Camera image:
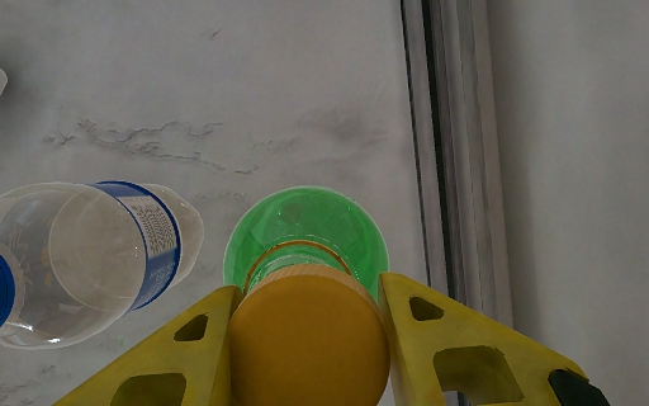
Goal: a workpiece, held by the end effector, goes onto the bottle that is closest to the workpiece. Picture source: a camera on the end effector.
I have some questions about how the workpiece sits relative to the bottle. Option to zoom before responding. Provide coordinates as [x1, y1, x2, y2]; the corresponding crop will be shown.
[200, 150, 450, 400]
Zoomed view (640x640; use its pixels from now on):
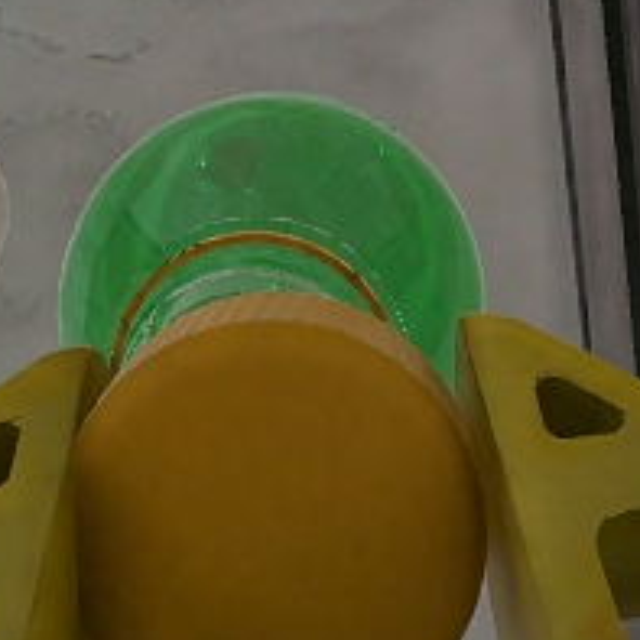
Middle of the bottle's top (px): (247, 406)
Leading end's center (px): (278, 487)
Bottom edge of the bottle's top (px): (247, 539)
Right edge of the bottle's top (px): (381, 406)
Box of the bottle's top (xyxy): [115, 275, 379, 536]
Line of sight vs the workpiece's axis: 16°
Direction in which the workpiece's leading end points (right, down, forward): [0.02, -0.01, 1.00]
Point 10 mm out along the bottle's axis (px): (240, 434)
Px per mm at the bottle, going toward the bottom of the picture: 10.6
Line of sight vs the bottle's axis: 14°
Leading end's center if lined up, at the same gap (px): (230, 476)
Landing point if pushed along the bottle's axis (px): (287, 415)
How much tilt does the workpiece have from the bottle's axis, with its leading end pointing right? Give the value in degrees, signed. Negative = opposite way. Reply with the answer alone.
1
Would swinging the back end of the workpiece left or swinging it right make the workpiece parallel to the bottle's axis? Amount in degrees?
Right, 1°
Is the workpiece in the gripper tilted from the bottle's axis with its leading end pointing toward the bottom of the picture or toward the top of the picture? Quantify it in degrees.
Down, 1°
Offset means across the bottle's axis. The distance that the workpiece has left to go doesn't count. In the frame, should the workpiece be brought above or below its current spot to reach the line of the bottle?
Above
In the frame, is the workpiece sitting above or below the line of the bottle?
Below
